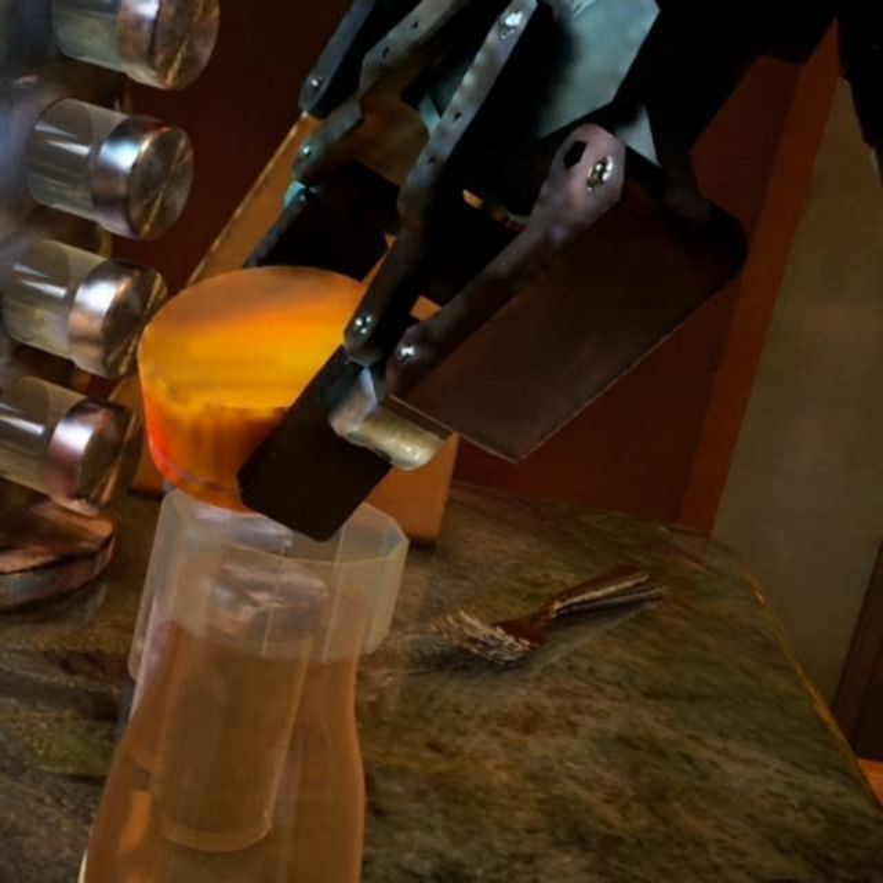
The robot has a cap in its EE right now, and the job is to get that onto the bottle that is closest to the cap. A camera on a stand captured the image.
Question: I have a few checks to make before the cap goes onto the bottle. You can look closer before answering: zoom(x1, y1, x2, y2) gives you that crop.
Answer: zoom(20, 200, 530, 710)
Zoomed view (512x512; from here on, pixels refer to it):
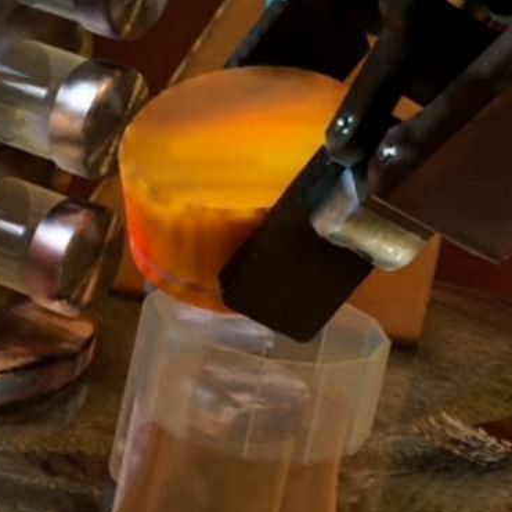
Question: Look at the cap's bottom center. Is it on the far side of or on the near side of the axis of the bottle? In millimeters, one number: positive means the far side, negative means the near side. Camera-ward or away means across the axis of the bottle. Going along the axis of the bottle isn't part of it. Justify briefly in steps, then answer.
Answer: Bottom at [262, 233], bottle at [271, 318]
Gap along the axis ≈ 13.3 mm
Pushed straight on, it lands at [249, 295]
Its miss has a component of 17.8 px to the far side
Scale that way ≈ 1.65 px/mm
Offset = 17.8 / 1.65 = 10.8 mm
Final answer: 10.8
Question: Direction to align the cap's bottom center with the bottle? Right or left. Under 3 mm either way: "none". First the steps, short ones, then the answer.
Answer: Bottom at [262, 233], bottle at [271, 318]
Gap along the axis ≈ 13.3 mm
Pushed straight on, it lands at [249, 295]
Its miss has a component of 26.5 px left
Scale that way ≈ 5.02 px/mm
Offset = 26.5 / 5.02 = 5.3 mm
Final answer: right
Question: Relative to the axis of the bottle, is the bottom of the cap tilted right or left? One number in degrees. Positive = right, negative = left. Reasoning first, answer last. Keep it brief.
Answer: Bottom at [262, 233]
20 mm back along its center line: [253, 150]
If it were straight, that would be at [281, 138]
The difference has a component of 24.9 px left
At about 5.13 px/mm, that's 24.9 / 5.13 = 4.9 mm
Its top leans asin(4.9 / 20) = 14° that way, so its bottom points right
Final answer: 14
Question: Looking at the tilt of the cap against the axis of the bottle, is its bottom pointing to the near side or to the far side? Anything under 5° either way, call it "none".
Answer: far side
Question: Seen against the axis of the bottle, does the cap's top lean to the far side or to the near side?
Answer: near side
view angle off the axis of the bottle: 71°
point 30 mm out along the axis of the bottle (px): [301, 174]
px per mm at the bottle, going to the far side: 1.7
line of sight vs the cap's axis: 54°
